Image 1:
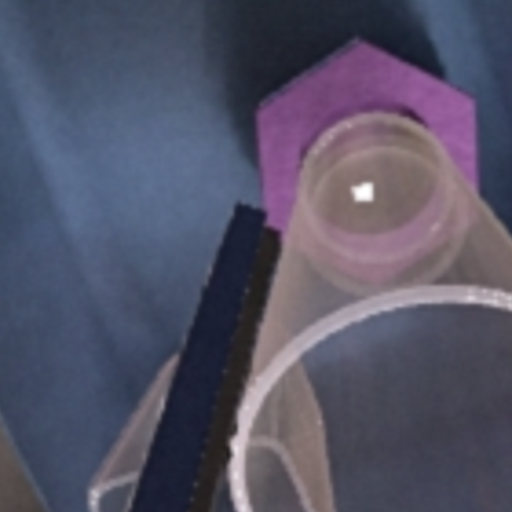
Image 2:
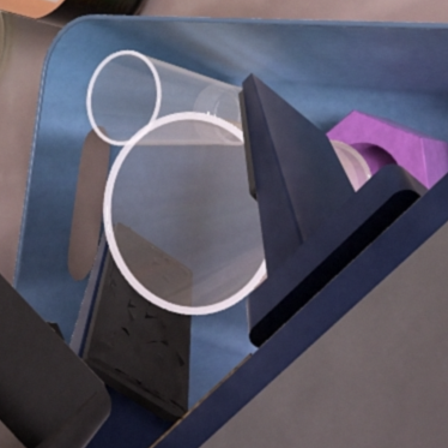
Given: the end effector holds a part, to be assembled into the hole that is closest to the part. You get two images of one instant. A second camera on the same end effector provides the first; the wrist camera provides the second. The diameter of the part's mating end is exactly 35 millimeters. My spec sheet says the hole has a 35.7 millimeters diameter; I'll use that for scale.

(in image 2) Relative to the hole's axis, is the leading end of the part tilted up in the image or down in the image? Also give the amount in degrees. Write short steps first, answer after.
Leading end at [328, 185]
50 mm back along its center line: [277, 195]
If it were straight, that would be at [260, 186]
The difference has a component of 9.0 px down in the image
At about 3.32 px/mm, that's 9.0 / 3.32 = 2.7 mm
Its back end leans asin(2.7 / 50) = 3° that way, so its leading end points up in the image
Answer: 3 degrees up
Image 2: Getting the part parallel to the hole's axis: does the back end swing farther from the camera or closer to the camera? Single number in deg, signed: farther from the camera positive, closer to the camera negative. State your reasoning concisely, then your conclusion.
If it were straight, the part would be seen about 25° from end-on
It's seen about 18° from end-on
Its back end leans 25 - 18 = 7° closer to the camera, so its leading end points farther from the camera
Answer: 7
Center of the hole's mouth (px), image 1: [369, 166]
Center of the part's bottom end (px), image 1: [376, 188]
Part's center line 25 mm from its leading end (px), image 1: [385, 227]
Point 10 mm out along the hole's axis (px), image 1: [371, 172]
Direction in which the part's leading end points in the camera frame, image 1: [-0.09, -0.37, 0.92]
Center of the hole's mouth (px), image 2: [362, 185]
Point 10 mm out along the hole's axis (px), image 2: [352, 185]
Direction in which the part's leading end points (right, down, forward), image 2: [0.37, 0.04, 0.93]
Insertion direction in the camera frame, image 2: [0.47, 0.09, 0.88]
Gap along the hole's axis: 32.4 mm
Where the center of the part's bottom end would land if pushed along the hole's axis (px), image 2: [361, 185]
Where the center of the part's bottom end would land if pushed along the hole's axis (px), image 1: [369, 165]
